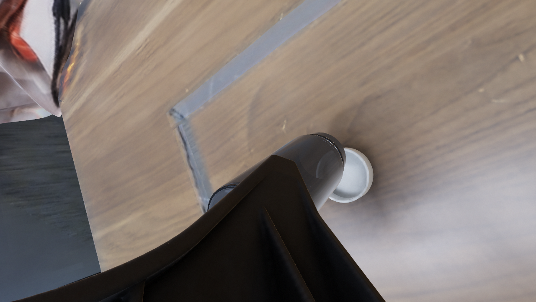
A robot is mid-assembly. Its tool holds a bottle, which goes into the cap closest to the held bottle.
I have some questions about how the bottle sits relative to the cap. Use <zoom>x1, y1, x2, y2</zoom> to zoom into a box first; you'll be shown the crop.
<zoom>220, 90, 370, 240</zoom>
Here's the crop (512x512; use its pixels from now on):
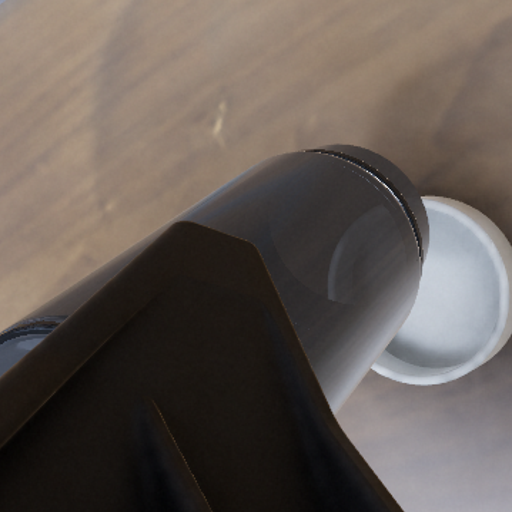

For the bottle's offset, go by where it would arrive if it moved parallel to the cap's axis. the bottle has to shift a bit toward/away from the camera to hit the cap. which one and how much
toward, 3 mm

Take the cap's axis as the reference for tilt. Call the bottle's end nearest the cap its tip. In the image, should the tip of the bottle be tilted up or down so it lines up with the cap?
down

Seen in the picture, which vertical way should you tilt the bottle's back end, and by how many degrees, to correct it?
Up, 16°

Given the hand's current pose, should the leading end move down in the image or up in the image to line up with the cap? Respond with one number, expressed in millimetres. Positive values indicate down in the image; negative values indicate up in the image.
14

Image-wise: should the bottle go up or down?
Down

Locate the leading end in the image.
(345, 226)

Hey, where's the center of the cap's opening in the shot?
(412, 291)

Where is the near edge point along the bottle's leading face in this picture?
(425, 207)

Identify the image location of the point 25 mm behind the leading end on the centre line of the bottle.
(291, 277)

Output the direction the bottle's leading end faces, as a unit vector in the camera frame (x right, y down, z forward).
[0.49, -0.31, 0.81]

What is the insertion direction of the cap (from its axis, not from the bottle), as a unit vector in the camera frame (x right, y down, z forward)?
[0.54, -0.04, 0.84]

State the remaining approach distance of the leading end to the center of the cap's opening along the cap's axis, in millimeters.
17 mm

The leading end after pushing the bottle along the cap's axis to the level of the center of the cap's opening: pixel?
(380, 221)

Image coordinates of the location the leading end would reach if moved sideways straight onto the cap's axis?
(380, 302)
